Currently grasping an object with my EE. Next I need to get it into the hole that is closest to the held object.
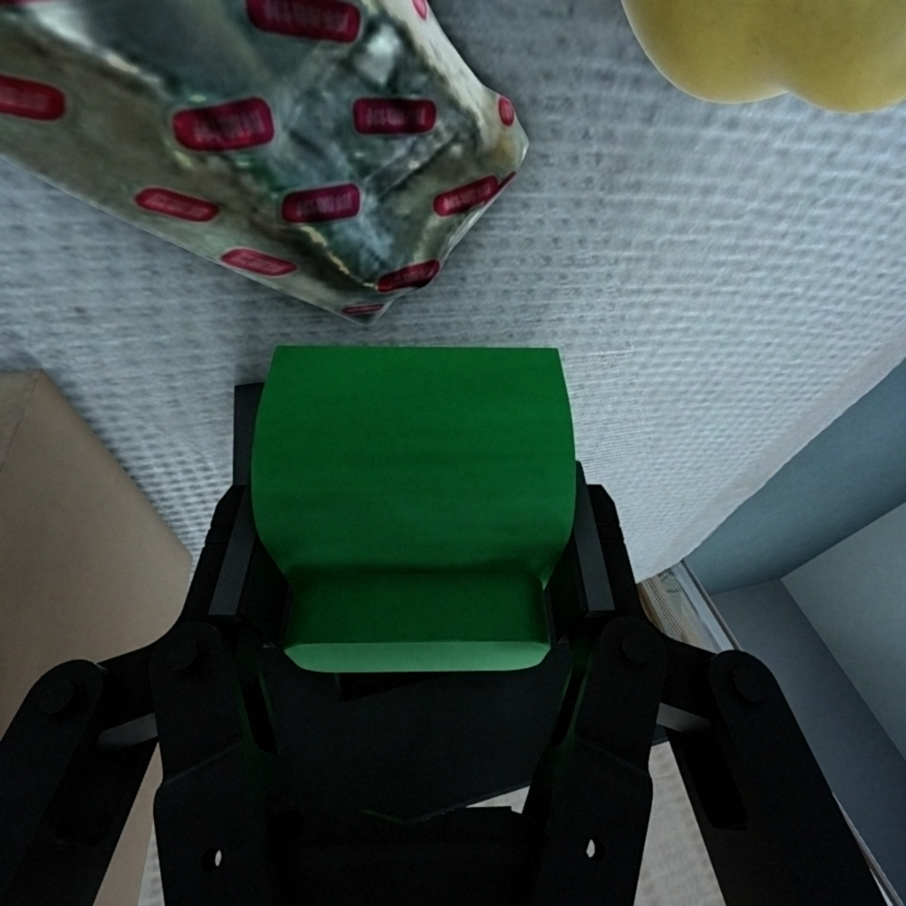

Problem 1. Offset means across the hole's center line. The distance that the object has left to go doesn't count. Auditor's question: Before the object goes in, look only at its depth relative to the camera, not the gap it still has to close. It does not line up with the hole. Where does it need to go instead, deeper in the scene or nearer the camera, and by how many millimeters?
Deeper in the scene, 3.1 mm
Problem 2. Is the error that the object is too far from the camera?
No
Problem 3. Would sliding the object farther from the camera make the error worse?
No
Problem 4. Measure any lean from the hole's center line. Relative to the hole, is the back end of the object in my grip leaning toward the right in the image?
No
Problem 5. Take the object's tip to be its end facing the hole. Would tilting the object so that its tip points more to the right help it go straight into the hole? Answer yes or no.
no
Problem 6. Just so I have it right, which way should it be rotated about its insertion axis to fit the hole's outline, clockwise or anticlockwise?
Anticlockwise
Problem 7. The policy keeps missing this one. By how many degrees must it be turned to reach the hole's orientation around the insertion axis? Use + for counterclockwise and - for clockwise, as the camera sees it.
13°
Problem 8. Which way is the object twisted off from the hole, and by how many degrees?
Clockwise, 13°
